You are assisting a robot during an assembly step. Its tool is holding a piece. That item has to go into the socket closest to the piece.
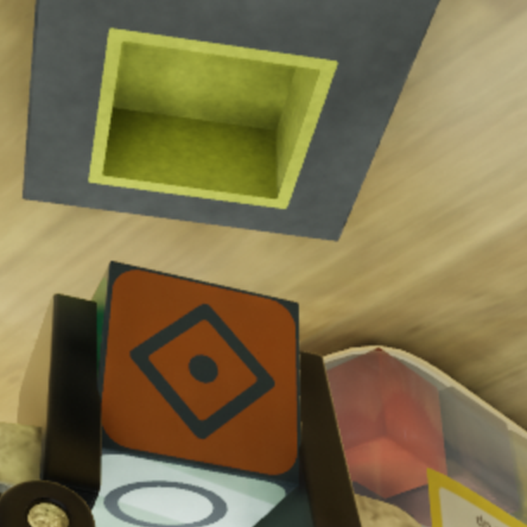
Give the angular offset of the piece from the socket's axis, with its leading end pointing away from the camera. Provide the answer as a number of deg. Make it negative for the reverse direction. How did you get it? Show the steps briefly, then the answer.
If it were straight, the piece would be seen about 55° from end-on
It's seen about 59° from end-on
Its back end leans 59 - 55 = 4° farther from the camera, so its leading end points closer to the camera
Answer: -4
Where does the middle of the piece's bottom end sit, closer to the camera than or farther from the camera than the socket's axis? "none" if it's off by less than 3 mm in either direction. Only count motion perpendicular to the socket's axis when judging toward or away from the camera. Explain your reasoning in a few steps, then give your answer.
Leading end at (175, 329), socket at (205, 125)
Gap along the axis ≈ 36.1 mm
Pushed straight in, it lands at (185, 159)
Its miss has a component of 34.3 px farther from the camera
Scale that way ≈ 4.05 px/mm
Offset = 34.3 / 4.05 = 8.5 mm
Answer: farther
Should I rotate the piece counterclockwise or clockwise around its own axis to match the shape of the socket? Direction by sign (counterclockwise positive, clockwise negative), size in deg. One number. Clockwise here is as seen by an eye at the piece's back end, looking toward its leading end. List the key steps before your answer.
Across its leading end, its midline runs from (84, 309) to (263, 347)
Matched to the socket, that would run from (82, 317) to (267, 339)
So it's rolled about 10° clockwise
Answer: 10
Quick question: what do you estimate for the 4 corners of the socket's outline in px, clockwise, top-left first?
(122, 40), (320, 69), (277, 199), (102, 175)
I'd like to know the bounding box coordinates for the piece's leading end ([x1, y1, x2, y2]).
[62, 259, 299, 388]
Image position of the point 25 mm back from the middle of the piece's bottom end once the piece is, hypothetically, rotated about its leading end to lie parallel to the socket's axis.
(166, 474)
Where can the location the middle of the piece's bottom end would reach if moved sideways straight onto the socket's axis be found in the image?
(197, 297)
